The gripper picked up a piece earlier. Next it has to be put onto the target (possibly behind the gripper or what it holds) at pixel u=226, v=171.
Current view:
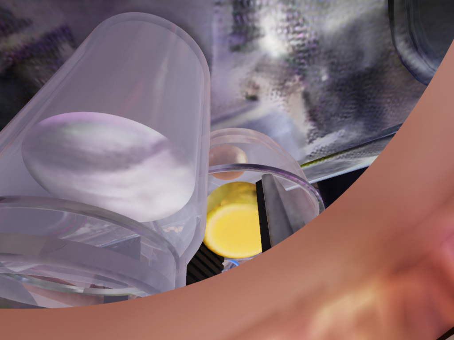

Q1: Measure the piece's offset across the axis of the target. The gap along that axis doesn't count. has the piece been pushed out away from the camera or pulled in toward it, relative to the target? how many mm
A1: pulled in toward the camera, 9 mm
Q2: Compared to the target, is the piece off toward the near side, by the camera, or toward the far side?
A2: Toward the near side, 9 mm.
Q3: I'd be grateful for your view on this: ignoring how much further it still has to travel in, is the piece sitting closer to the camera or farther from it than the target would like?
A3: closer
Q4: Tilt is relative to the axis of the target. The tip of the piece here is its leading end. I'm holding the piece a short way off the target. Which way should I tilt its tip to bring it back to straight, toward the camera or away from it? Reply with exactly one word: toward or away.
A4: toward
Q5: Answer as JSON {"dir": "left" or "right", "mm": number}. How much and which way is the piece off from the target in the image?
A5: {"dir": "right", "mm": 5}
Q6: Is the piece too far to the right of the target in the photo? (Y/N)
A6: Y
